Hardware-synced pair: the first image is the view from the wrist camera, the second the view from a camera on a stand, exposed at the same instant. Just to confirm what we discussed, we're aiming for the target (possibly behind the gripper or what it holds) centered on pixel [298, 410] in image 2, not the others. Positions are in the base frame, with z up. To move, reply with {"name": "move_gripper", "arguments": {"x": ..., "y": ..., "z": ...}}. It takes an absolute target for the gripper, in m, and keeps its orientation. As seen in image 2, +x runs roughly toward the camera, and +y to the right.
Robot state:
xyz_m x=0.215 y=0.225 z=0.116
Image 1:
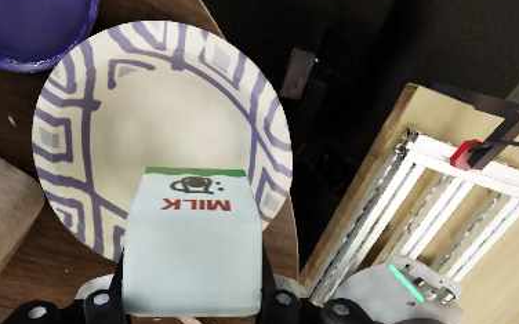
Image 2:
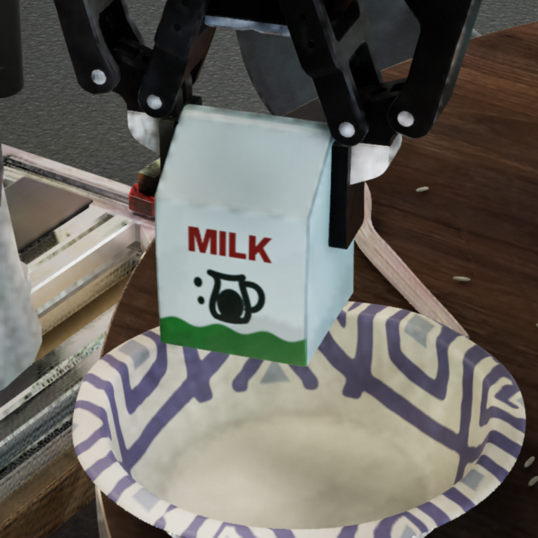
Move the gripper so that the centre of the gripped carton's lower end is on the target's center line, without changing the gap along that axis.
{"name": "move_gripper", "arguments": {"x": 0.227, "y": 0.240, "z": 0.116}}
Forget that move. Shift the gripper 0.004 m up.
{"name": "move_gripper", "arguments": {"x": 0.215, "y": 0.225, "z": 0.120}}
